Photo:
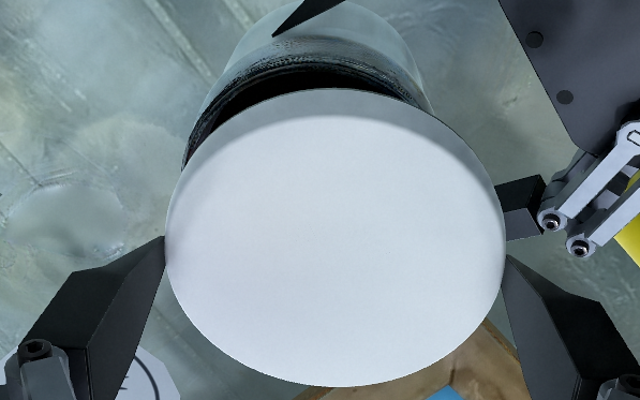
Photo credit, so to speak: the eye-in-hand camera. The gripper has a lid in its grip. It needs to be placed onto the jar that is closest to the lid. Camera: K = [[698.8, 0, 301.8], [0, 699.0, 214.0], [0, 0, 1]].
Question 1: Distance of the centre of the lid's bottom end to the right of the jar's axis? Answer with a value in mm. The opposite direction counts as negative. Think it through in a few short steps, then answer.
Leading end at (333, 241), jar at (312, 197)
Gap along the axis ≈ 39.1 mm
Pushed straight on, it lands at (334, 186)
Its miss has a component of 21.4 px right
Scale that way ≈ 3.13 px/mm
Offset = 21.4 / 3.13 = 6.8 mm
Answer: 6.8

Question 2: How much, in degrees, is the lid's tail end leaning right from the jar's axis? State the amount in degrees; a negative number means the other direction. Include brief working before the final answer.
Leading end at (333, 241)
10 mm back along its center line: (332, 263)
If it were straight, that would be at (333, 258)
The difference has a component of 0.2 px left
At about 3.93 px/mm, that's 0.2 / 3.93 = 0.1 mm
Its tail end leans asin(0.1 / 10) = 1° that way, so its leading end points right
Answer: -1

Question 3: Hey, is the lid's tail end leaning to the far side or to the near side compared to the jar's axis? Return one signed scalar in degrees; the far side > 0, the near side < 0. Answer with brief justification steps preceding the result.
If it were straight, the lid would be seen about 26° from end-on
It's seen about 35° from end-on
Its tail end leans 35 - 26 = 9° to the far side, so its leading end points to the near side
Answer: 9

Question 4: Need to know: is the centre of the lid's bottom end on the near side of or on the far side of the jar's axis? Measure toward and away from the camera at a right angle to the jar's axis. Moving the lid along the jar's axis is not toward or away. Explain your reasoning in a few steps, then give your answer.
Leading end at (333, 241), jar at (312, 197)
Gap along the axis ≈ 39.1 mm
Pushed straight on, it lands at (334, 186)
Its miss has a component of 12.8 px to the near side
Scale that way ≈ 2.9 px/mm
Offset = 12.8 / 2.9 = 4.4 mm
Answer: near side
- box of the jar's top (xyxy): [181, 66, 445, 310]
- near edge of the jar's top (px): (319, 64)
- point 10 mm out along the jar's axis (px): (311, 210)
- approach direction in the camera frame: [0.05, -0.41, 0.91]
